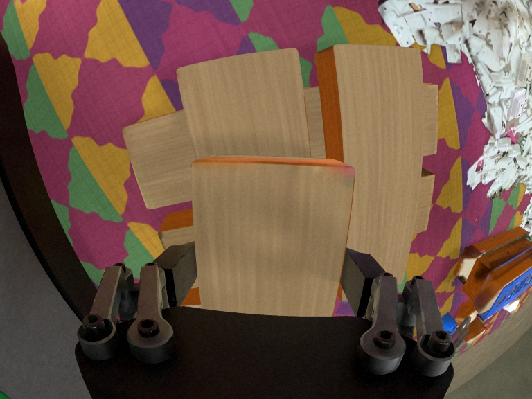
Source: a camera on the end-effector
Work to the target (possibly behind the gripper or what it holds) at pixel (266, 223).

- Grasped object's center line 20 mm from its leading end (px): [270, 254]
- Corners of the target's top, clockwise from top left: [174, 68], [298, 46], [320, 311], [247, 327]
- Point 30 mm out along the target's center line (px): [272, 246]
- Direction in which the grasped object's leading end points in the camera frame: [0.04, -0.24, 0.97]
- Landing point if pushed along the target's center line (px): [265, 222]
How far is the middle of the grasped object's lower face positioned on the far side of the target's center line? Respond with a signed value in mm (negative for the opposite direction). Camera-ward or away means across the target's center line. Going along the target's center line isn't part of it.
-0.9
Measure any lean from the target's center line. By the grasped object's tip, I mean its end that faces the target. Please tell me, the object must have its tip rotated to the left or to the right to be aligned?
To the left.
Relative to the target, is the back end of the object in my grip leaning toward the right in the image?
No
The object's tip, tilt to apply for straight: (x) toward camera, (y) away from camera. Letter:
x
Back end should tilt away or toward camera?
away
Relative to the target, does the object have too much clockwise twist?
Yes.
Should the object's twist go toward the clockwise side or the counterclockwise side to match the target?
counterclockwise
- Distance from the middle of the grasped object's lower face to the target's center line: 1.0 mm
